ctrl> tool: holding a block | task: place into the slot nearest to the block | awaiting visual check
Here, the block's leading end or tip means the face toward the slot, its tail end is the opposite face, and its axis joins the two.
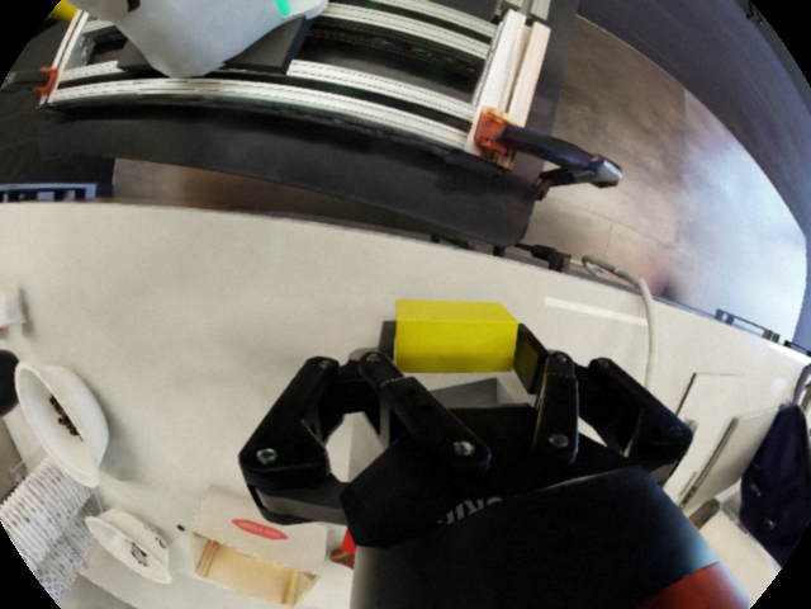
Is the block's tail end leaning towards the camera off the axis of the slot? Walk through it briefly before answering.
Leading end at [451, 360]
20 mm back along its center line: [455, 326]
If it were straight, that would be at [447, 325]
The difference has a component of 0.6 px towards the camera
At about 0.69 px/mm, that's 0.6 / 0.69 = 0.9 mm
Its tail end leans asin(0.9 / 20) = 3° that way, so its leading end points away from the camera
Answer: Yes
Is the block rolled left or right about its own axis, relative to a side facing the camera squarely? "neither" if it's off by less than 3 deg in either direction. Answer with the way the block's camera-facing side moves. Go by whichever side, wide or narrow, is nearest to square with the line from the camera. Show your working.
Across its leading end, its midline runs from [395, 359] to [504, 359]
Square to the camera, that would run from [396, 353] to [506, 365]
So it's rolled about 12° right
Answer: Right
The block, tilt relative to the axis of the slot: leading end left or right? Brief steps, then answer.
Leading end at [451, 360]
20 mm back along its center line: [455, 326]
If it were straight, that would be at [447, 325]
The difference has a component of 7.2 px right
At about 1.92 px/mm, that's 7.2 / 1.92 = 3.8 mm
Its tail end leans asin(3.8 / 20) = 11° that way, so its leading end points left
Answer: Left
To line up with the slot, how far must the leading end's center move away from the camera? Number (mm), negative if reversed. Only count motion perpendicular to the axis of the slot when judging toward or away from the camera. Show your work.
Leading end at [451, 360], slot at [455, 399]
Gap along the axis ≈ 26.2 mm
Pushed straight in, it lands at [455, 399]
Its miss has a component of 0.0 px away from the camera
Scale that way ≈ 0.96 px/mm
Offset = 0.0 / 0.96 = 0.0 mm
Answer: 0.0
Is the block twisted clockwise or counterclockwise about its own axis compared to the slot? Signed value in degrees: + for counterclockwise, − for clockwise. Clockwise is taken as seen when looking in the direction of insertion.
-4
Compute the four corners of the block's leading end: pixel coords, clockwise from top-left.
[395, 346], [497, 348], [512, 373], [394, 373]
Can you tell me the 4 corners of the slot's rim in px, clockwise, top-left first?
[399, 395], [496, 376], [514, 401], [403, 425]
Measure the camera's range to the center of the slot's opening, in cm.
18.7 cm
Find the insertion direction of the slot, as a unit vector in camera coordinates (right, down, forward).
[0.15, 0.95, 0.28]
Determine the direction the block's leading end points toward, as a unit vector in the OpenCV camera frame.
[-0.04, 0.94, 0.33]
